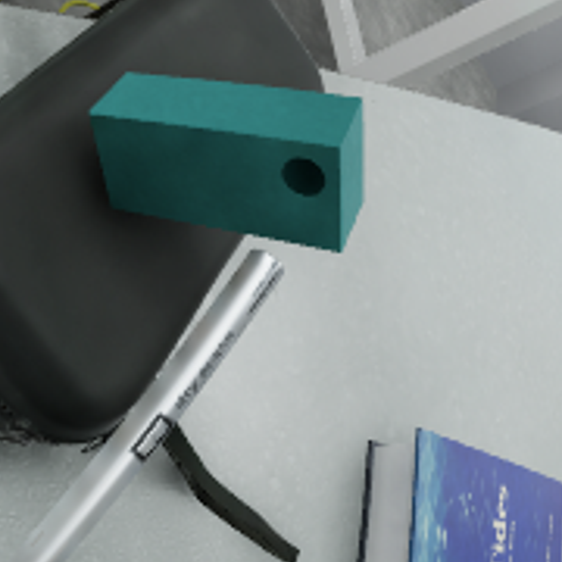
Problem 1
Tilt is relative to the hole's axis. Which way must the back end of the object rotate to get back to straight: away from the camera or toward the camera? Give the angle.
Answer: Toward the camera, 23°
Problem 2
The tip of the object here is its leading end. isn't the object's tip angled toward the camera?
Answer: yes
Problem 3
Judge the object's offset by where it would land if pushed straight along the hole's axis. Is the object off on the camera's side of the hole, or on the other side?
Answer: the other side
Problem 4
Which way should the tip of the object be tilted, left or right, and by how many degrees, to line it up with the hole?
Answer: Left, 6 degrees
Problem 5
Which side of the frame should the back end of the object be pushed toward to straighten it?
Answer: Right
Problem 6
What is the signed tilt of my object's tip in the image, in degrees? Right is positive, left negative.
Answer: 6°
